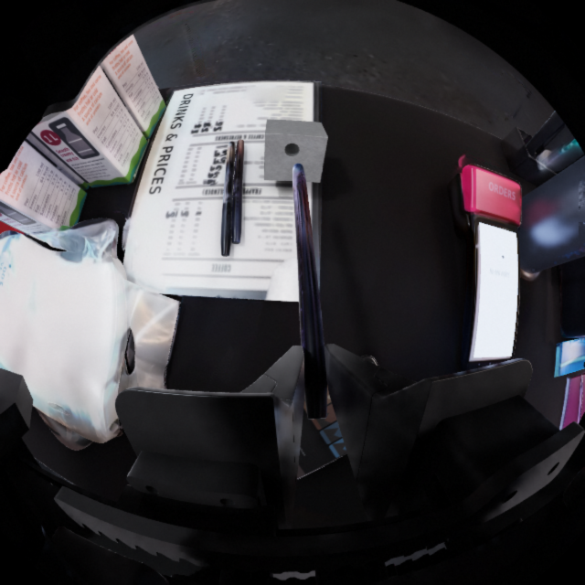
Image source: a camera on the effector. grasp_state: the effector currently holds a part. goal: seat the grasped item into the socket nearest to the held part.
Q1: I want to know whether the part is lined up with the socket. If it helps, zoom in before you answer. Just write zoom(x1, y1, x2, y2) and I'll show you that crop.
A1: zoom(250, 120, 350, 220)
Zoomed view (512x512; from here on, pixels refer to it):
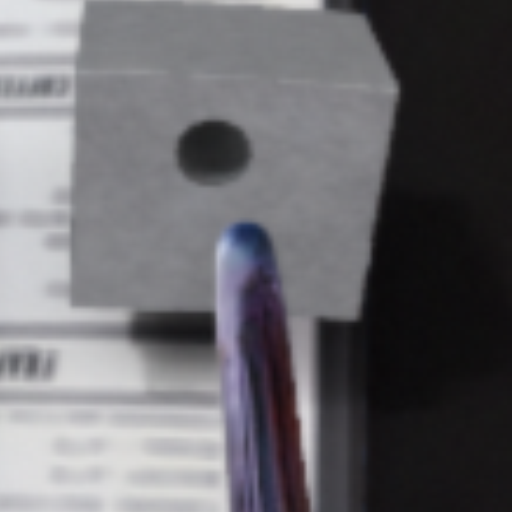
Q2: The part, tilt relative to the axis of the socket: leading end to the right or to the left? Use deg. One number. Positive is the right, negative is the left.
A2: 1.2
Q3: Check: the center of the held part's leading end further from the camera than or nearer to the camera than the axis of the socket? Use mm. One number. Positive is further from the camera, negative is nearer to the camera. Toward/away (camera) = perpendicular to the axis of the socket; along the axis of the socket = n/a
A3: -0.6
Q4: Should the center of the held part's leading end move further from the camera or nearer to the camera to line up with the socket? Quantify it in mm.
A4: Further, 0.6 mm
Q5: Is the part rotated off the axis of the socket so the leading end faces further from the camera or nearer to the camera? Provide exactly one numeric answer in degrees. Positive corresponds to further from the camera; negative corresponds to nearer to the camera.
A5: -4.7
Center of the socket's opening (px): [213, 153]
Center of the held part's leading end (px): [244, 241]
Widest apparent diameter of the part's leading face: 55 px
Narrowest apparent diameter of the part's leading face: 43 px
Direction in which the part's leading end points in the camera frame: [-0.04, -0.87, 0.49]
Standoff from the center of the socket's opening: 35.1 mm
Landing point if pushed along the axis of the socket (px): [230, 148]
